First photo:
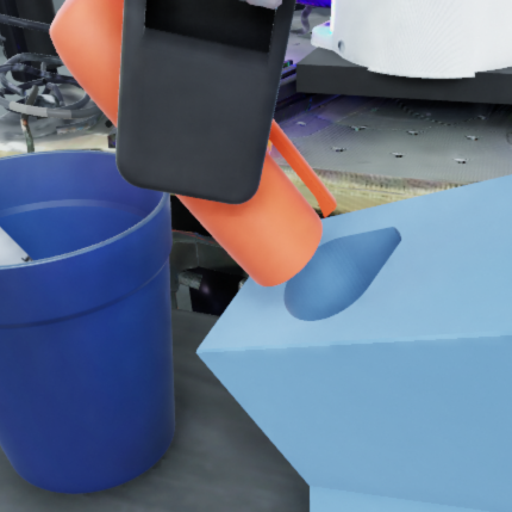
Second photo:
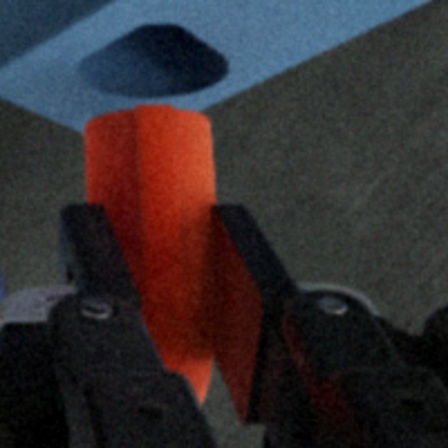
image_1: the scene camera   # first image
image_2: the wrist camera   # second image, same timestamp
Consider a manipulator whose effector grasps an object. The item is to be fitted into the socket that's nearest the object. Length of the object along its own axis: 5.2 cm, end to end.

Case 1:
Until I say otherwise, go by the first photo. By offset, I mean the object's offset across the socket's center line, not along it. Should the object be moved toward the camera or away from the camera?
toward the camera
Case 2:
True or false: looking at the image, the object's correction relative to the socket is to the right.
True
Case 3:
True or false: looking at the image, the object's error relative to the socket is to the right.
False
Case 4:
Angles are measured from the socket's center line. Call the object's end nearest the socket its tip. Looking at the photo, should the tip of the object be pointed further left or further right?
It should be pointed further left.
